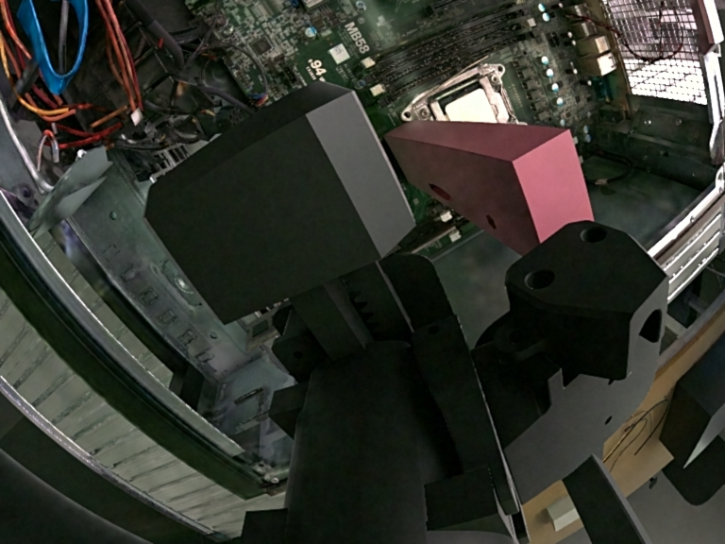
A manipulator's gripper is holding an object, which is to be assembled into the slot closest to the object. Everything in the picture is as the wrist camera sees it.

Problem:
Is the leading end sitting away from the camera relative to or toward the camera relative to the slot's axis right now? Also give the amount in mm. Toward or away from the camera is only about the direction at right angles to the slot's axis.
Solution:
Can't tell exactly from this view: probably between 3.0 mm toward and 9.0 mm away. I'd look again from closer, or from another side.
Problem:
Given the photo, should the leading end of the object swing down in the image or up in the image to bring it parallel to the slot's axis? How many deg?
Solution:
0°
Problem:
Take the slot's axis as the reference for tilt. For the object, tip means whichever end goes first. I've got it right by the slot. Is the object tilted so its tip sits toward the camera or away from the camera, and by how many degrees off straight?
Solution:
Tip away from the camera, 8°
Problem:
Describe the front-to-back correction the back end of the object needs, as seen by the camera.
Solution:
Leaning away from the camera
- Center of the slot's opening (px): x=440, y=192
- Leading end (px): x=442, y=221
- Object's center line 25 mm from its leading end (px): x=407, y=242
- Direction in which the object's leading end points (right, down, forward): [0.86, -0.51, 0.06]
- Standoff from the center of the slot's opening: 7.3 mm
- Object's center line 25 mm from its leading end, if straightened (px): x=406, y=242
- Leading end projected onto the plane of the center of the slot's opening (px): x=452, y=215
